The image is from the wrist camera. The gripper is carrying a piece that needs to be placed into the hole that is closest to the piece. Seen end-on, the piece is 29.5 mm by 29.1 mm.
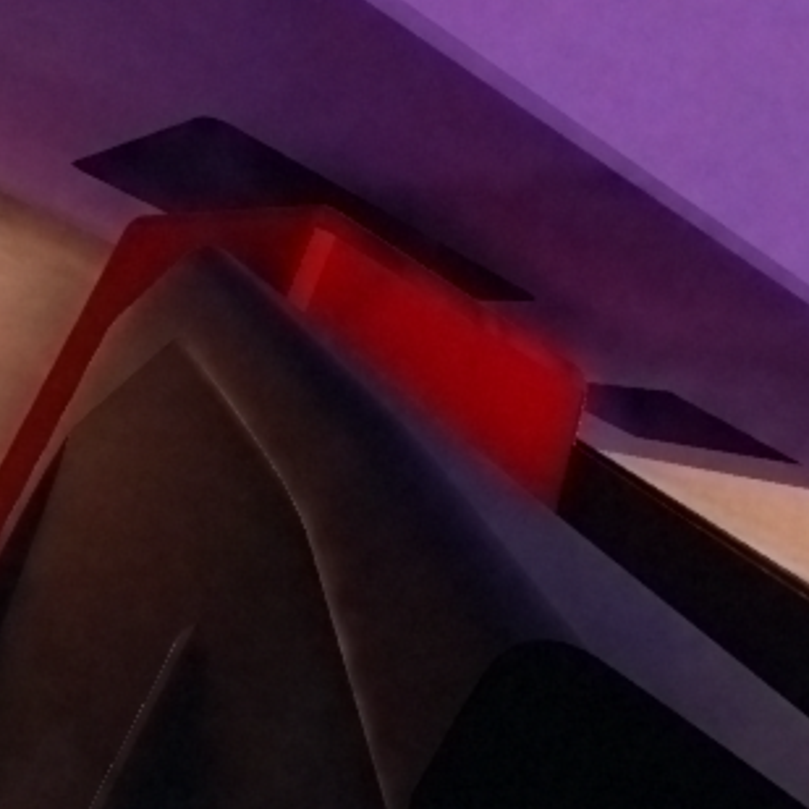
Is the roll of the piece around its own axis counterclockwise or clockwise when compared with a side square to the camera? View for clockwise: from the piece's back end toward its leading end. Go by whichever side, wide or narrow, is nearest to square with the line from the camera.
Clockwise
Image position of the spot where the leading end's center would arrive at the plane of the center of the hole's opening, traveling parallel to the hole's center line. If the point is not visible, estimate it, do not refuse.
(365, 250)
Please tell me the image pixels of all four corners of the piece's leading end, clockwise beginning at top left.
(129, 209), (329, 194), (599, 371), (367, 343)
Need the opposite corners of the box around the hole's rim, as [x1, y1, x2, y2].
[66, 112, 544, 301]
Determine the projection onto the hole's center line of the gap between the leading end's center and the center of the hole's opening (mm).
3.1 mm
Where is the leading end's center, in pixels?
(352, 286)
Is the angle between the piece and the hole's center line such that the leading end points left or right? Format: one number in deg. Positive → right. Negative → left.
1
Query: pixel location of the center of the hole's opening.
(288, 227)
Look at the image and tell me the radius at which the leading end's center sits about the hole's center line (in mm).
7.1 mm
